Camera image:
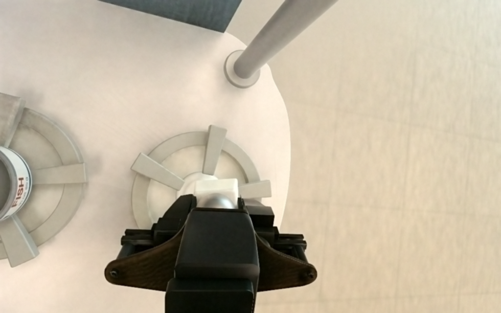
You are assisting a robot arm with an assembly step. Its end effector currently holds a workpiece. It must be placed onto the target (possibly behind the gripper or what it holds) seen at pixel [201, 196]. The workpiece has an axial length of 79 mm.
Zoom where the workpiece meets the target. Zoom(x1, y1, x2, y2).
zoom(160, 170, 260, 270)
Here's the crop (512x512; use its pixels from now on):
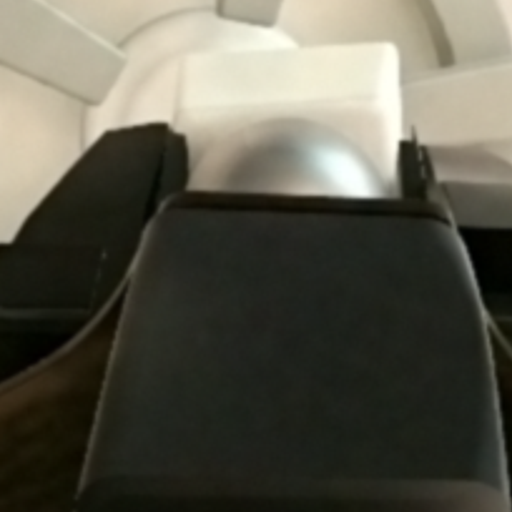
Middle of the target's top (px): [211, 133]
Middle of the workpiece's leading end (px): [293, 157]
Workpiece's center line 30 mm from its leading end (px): [290, 182]
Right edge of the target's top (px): [299, 129]
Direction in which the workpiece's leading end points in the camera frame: [-0.10, 0.04, 0.99]
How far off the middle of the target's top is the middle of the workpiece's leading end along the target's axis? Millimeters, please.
Unclear from nearly end-on: roughly 35 to 65 mm. A look from the side would help.
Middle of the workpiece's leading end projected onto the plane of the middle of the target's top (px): [243, 125]
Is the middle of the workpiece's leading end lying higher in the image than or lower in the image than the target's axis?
Higher
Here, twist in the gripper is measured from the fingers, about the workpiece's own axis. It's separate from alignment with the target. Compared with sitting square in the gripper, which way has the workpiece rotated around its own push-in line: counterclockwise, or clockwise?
It has rotated counterclockwise, by 7 degrees.
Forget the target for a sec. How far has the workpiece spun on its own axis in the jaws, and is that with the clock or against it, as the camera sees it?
7 degrees against the clock
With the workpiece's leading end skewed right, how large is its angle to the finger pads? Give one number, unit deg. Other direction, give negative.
+1
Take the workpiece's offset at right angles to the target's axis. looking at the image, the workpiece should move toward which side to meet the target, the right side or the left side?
the left side
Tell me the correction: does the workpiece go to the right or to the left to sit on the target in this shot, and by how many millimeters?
To the left, 6 millimeters
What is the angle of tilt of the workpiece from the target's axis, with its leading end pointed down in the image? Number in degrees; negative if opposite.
+1
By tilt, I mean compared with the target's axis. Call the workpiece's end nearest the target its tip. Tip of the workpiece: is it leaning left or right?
Right.
